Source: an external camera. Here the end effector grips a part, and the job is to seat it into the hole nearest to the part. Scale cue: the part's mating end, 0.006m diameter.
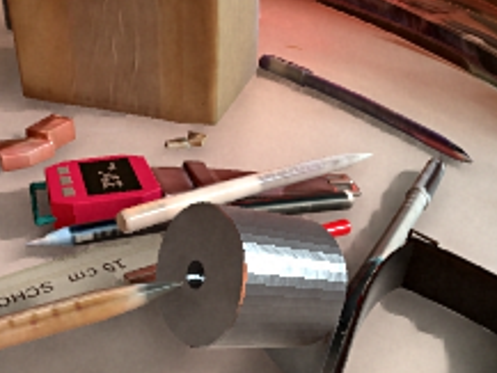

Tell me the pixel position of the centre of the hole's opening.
(195, 274)
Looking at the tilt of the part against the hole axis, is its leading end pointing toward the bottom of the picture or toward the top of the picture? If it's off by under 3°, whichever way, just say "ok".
up
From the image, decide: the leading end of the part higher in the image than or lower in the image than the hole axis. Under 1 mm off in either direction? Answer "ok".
lower
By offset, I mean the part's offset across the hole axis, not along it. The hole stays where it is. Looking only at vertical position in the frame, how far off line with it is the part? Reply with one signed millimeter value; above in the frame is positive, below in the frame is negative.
-2.3 mm
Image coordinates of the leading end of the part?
(181, 283)
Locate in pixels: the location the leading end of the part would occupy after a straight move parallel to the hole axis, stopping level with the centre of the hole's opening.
(190, 283)
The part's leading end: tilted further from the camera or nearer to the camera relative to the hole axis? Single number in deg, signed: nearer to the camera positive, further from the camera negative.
10
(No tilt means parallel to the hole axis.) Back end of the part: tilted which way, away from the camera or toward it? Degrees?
Away from the camera, 10°
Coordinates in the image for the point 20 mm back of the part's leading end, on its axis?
(106, 303)
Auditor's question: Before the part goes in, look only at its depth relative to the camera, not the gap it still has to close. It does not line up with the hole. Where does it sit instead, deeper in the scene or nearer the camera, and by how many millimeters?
Deeper in the scene, 1.8 mm
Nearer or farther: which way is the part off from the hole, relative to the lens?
Farther
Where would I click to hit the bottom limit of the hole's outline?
(194, 289)
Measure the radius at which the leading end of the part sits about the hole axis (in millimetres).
2.9
